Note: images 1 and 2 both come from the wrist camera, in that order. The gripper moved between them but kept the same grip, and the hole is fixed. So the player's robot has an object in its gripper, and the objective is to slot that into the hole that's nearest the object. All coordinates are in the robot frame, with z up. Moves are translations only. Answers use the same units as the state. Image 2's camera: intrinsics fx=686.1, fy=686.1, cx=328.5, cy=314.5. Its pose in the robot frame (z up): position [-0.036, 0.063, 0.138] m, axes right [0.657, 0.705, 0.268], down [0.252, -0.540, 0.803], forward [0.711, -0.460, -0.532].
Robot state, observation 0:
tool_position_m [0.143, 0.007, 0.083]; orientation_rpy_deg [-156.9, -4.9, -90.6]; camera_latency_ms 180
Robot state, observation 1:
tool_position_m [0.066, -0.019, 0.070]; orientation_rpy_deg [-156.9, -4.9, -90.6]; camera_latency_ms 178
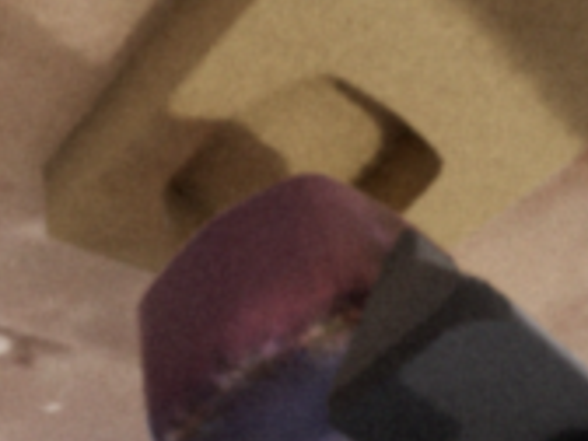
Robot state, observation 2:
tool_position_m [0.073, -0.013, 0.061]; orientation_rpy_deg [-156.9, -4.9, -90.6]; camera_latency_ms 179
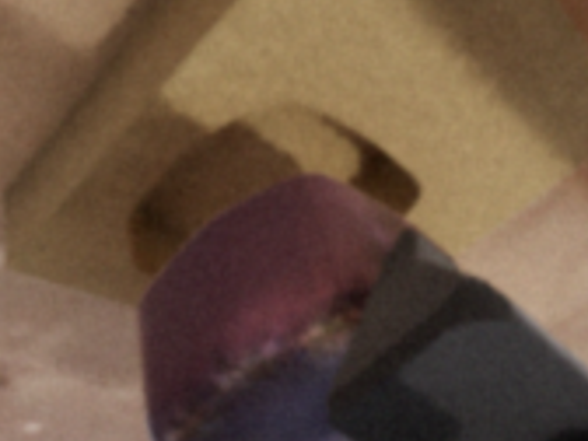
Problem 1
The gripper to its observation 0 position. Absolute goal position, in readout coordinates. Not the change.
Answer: [0.143, 0.007, 0.083]

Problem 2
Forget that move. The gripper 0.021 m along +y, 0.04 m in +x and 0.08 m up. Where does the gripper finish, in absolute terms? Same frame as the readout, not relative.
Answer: [0.113, 0.008, 0.141]

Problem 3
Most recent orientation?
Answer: [-156.9, -4.9, -90.6]
